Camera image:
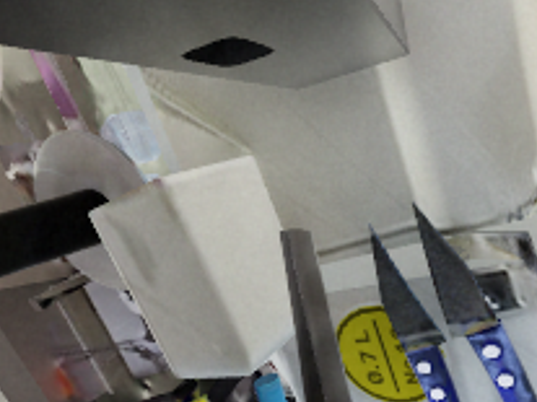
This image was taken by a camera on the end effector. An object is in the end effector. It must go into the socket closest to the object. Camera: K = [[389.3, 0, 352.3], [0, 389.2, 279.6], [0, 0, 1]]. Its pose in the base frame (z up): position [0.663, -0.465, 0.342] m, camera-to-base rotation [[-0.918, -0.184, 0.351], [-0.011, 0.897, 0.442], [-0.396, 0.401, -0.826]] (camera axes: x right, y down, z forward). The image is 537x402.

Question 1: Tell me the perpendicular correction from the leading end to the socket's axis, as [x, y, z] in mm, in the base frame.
[0.0, 0.0, 2.5]
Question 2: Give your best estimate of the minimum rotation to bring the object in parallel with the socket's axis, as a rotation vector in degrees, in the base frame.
[-17, -5, -6]
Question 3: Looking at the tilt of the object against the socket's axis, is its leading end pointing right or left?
Right
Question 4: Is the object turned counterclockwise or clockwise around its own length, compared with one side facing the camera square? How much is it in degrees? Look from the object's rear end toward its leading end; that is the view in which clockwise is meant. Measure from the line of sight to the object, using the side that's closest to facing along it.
24 deg counterclockwise
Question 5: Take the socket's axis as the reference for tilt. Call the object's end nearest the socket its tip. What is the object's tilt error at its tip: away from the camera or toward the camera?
The tip is off by 18° away from the camera.
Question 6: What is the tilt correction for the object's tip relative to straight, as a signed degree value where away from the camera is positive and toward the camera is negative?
-18°
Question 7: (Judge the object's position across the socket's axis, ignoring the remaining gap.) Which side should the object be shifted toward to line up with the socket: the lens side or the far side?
the lens side
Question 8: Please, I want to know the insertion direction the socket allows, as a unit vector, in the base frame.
[0.27, -0.96, 0.00]
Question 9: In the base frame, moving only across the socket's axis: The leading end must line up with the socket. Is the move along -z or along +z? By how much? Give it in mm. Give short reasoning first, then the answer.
Move right ≈ -1.5 mm, along [-0.78, -0.22, -0.59]
Move to the far side ≈ -2.0 mm, along [0.57, 0.16, -0.81]
z: -1.5 × -0.59 + -2.0 × -0.81 = 2.5 mm
=> 2.5 mm +z
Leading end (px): (296, 231)
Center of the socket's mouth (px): (231, 53)
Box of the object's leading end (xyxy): [279, 228, 311, 233]
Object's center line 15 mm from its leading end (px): (314, 326)
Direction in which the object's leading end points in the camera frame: [-0.19, -0.98, -0.02]
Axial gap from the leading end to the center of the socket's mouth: 24.5 mm
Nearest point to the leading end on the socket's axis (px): (287, 236)
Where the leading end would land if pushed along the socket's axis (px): (243, 55)
